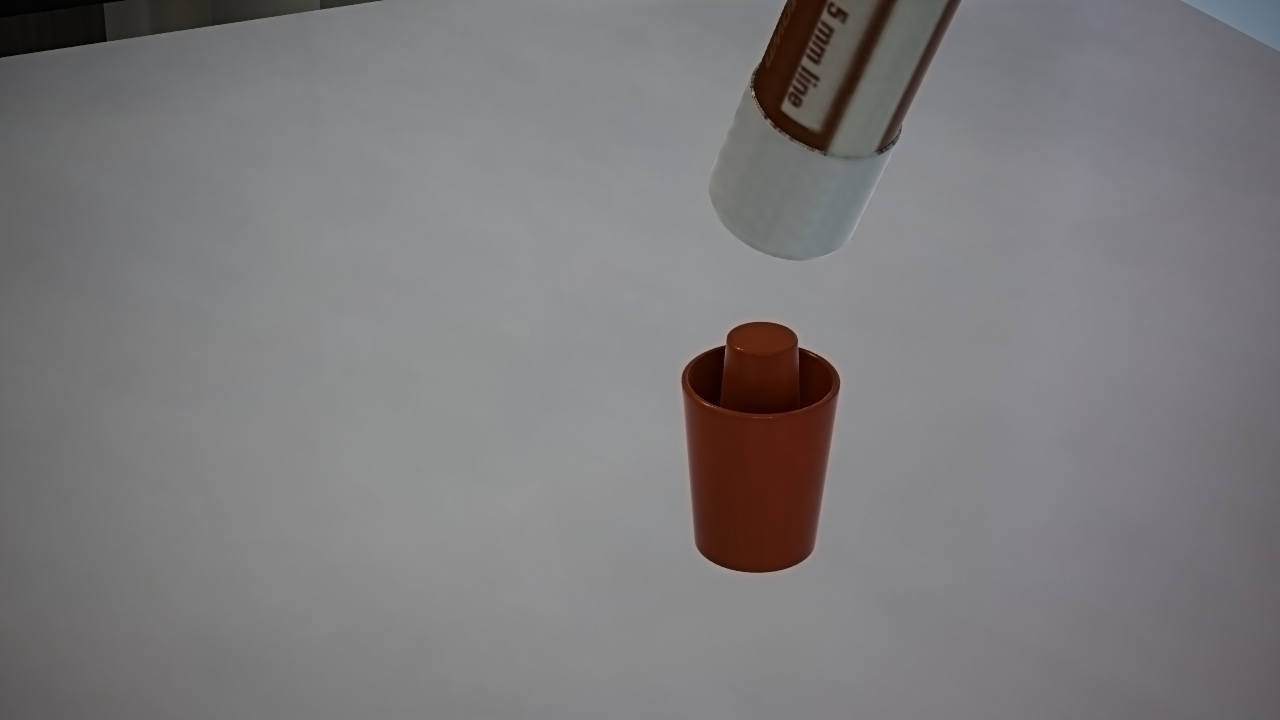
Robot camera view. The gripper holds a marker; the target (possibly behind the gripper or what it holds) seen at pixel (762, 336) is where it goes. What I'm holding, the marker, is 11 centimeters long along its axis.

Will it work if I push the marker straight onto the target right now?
No. Tilt the marker's top 17° left and 18° away from the camera, pivoting on its lower end. Then slide it straight on.
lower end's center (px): [779, 208]
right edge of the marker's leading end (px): [852, 227]
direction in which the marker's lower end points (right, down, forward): [-0.28, 0.66, 0.70]
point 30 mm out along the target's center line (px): [769, 100]

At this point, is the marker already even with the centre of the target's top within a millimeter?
no
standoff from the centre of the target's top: 0.0171 m
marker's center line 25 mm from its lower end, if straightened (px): [786, 2]
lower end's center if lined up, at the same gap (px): [766, 204]
